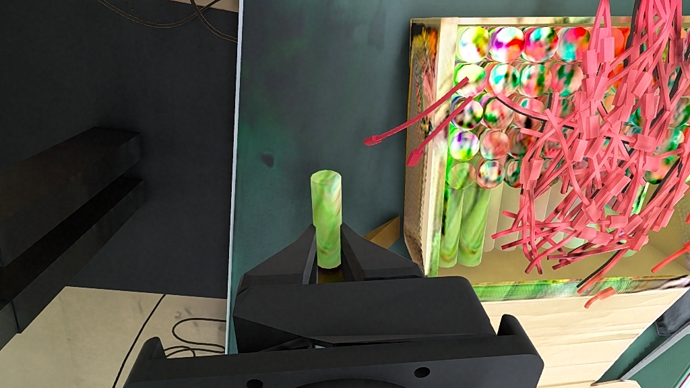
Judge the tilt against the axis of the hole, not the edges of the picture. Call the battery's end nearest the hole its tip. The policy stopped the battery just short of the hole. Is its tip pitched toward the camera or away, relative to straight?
Its tip is pitched away from the camera.
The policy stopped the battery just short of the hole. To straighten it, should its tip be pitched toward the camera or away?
Its tip should be pitched toward the camera.
